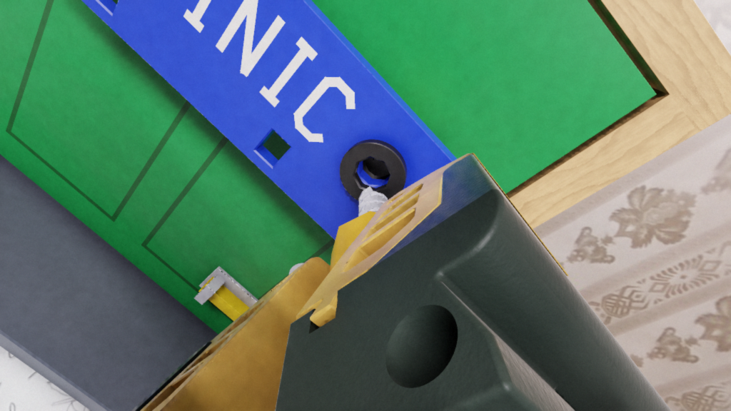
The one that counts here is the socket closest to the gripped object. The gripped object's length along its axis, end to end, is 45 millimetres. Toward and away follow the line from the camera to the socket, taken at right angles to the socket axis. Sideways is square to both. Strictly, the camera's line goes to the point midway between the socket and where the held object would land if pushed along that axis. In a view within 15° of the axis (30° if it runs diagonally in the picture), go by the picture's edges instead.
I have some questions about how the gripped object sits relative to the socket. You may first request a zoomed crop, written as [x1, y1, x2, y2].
[310, 140, 450, 280]
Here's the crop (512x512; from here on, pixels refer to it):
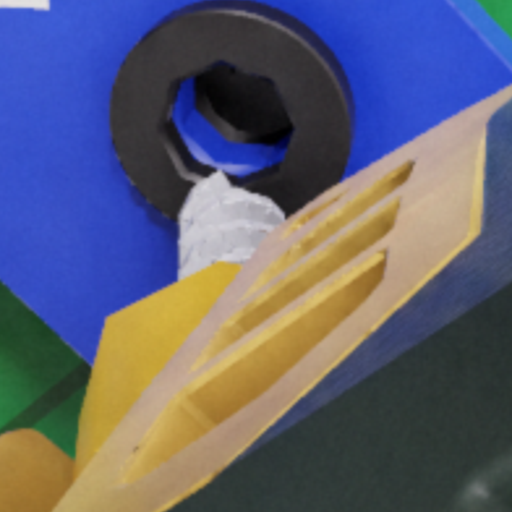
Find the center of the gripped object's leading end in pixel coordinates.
[230, 212]
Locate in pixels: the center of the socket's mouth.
[226, 130]
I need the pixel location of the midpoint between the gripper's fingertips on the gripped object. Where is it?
[206, 377]
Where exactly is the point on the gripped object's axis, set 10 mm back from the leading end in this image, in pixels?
[234, 268]
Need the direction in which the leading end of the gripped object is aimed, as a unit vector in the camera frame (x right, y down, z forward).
[-0.01, -0.53, 0.85]
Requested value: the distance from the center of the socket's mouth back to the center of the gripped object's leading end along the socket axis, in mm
2.3
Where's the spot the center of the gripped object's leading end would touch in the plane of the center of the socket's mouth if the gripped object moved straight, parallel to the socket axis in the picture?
[236, 202]
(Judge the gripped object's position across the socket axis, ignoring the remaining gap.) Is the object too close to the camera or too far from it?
Too far
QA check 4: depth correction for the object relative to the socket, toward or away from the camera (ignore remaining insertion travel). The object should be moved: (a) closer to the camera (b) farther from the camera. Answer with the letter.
a
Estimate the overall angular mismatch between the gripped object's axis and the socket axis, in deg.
15
